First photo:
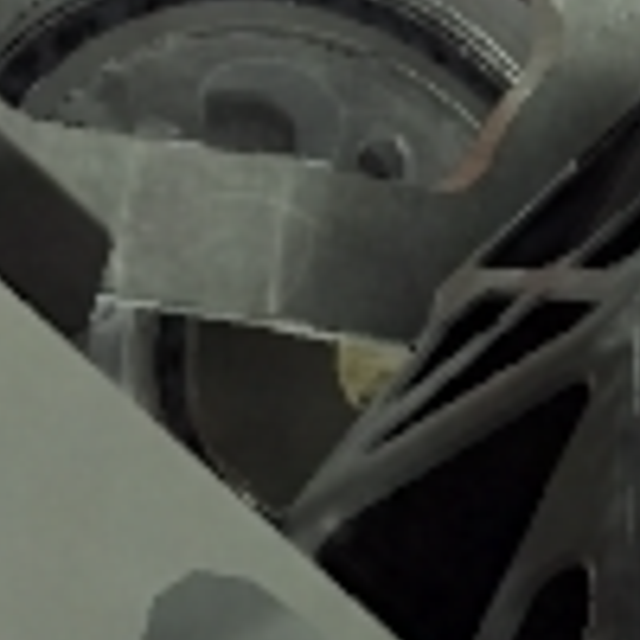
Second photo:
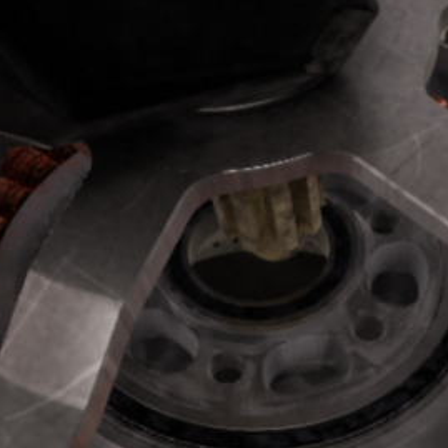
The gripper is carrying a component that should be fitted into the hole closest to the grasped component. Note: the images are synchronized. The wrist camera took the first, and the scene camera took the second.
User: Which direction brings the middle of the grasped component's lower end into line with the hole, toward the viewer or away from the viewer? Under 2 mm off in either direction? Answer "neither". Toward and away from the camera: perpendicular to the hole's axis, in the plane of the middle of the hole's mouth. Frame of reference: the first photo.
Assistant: Toward
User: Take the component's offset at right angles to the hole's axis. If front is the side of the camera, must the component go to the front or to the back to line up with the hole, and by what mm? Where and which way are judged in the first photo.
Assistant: To the front, 2.4 mm.
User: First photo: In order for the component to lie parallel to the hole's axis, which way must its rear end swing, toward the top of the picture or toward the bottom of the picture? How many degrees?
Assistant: Up, 8°
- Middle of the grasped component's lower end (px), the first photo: x=383, y=361
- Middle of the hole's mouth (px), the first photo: x=318, y=377
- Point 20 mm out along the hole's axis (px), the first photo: x=535, y=296
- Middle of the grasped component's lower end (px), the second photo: x=277, y=236
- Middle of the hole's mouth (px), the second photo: x=258, y=244
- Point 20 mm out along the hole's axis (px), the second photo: x=249, y=94
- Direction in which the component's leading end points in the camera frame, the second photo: [0.10, 0.76, 0.65]
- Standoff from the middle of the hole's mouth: 2.8 mm
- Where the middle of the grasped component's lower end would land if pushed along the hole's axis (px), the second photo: x=277, y=254
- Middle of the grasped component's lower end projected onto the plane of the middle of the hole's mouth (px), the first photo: x=355, y=371
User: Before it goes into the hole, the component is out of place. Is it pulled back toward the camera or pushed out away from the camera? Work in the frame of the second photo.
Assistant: Pulled back
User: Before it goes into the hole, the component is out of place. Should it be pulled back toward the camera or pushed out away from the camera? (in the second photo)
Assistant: Pushed out
